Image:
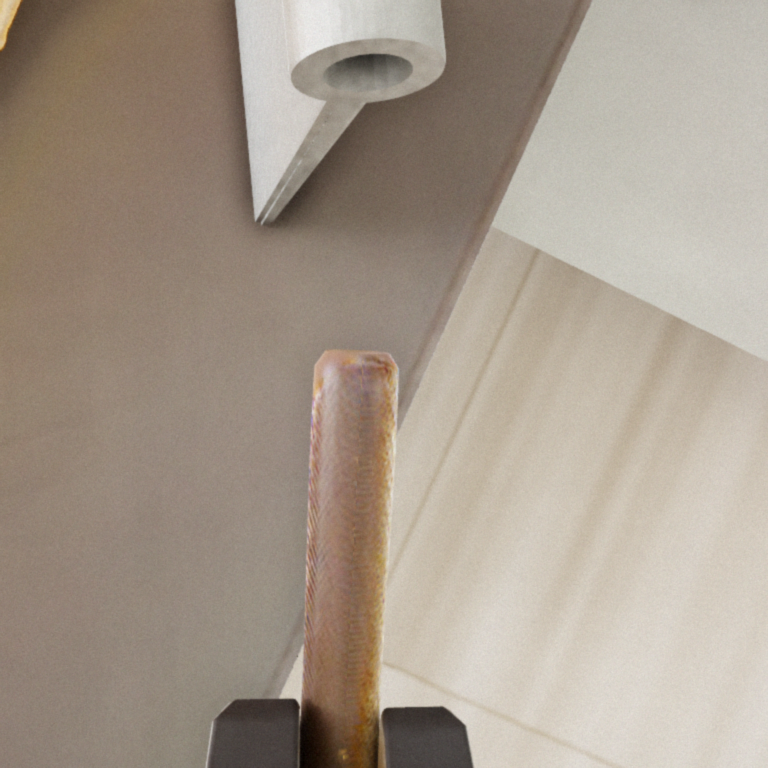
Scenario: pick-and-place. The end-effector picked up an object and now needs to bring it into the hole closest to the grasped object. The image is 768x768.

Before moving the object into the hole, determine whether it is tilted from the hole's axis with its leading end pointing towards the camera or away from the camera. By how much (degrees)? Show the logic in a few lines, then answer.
If it were straight, the object would be seen about 86° from end-on
It's seen about 93° from end-on
Its back end leans 93 - 86 = 7° away from the camera, so its leading end points towards the camera
So: 7° towards
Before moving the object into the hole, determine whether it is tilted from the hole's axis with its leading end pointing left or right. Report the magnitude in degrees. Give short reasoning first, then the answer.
Leading end at (357, 351)
30 mm back along its center line: (344, 643)
If it were straight, that would be at (386, 656)
The difference has a component of 42.8 px left
At about 9.98 px/mm, that's 42.8 / 9.98 = 4.3 mm
Its back end leans asin(4.3 / 30) = 8° that way, so its leading end points right
So: 8° right
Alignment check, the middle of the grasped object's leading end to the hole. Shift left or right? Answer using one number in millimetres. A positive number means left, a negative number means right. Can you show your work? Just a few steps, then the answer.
Leading end at (357, 351), hole at (368, 73)
Gap along the axis ≈ 27.9 mm
Pushed straight in, it lands at (331, 75)
Its miss has a component of 36.3 px left
Scale that way ≈ 9.94 px/mm
Offset = 36.3 / 9.94 = 3.7 mm
So: -3.7
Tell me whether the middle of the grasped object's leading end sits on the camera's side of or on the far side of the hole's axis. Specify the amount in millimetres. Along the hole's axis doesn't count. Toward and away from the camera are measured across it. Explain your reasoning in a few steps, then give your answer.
Leading end at (357, 351), hole at (368, 73)
Gap along the axis ≈ 27.9 mm
Pushed straight in, it lands at (331, 75)
Its miss has a component of 1.4 px towards the camera
Scale that way ≈ 4.06 px/mm
Offset = 1.4 / 4.06 = 0.3 mm
So: 0.3 mm to the camera's side
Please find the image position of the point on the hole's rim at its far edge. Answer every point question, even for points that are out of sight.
(368, 91)
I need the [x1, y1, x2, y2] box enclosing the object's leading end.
[315, 348, 399, 355]
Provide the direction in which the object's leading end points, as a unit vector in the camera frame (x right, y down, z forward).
[0.05, -0.99, -0.10]
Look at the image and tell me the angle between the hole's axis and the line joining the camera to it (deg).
68
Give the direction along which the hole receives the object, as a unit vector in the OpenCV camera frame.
[-0.09, -0.99, 0.04]
